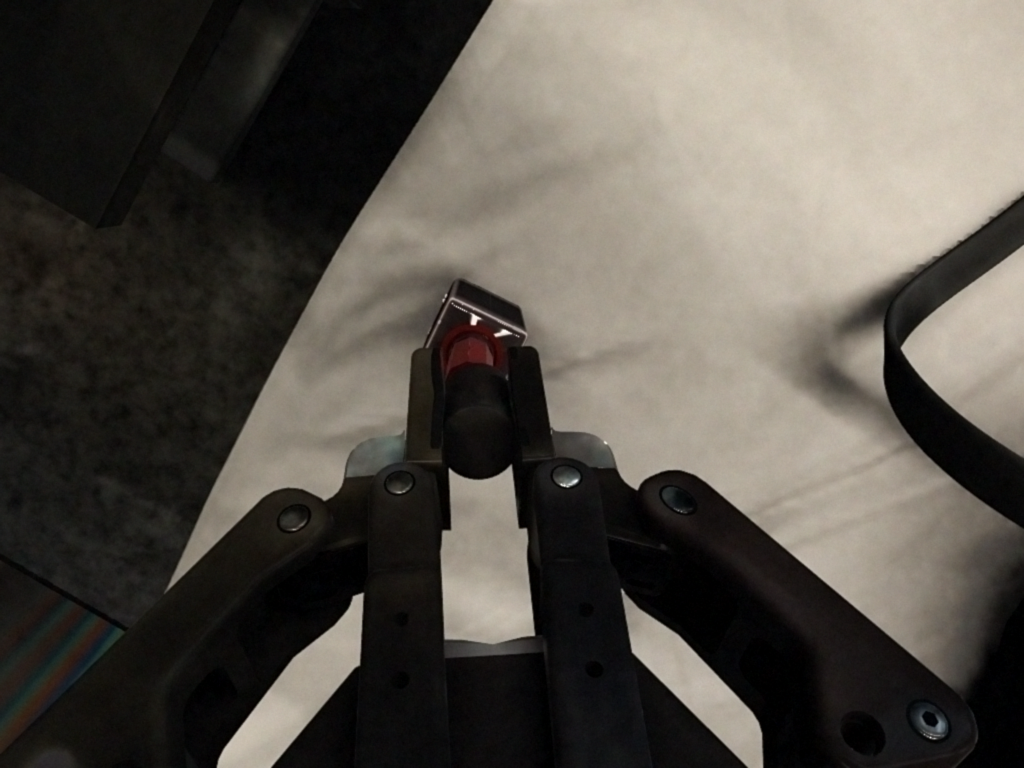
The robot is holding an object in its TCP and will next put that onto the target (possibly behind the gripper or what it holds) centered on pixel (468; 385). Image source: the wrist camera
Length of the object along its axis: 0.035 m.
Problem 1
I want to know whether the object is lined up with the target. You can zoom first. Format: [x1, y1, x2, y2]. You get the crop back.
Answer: [420, 330, 560, 470]
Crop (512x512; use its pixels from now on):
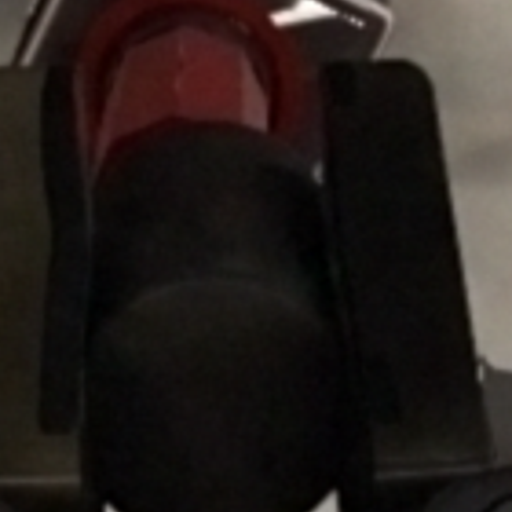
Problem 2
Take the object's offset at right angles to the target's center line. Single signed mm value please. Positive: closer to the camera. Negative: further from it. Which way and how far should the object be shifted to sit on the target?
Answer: 1.8
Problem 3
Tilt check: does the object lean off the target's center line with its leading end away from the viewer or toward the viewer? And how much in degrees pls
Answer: 1 deg away
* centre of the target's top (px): (176, 203)
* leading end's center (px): (210, 236)
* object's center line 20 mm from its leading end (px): (213, 329)
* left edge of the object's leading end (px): (88, 233)
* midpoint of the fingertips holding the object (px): (202, 175)
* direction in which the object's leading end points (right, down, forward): [-0.05, -0.27, 0.96]
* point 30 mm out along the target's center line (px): (169, 349)
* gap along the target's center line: 1.7 mm
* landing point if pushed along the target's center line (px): (210, 229)
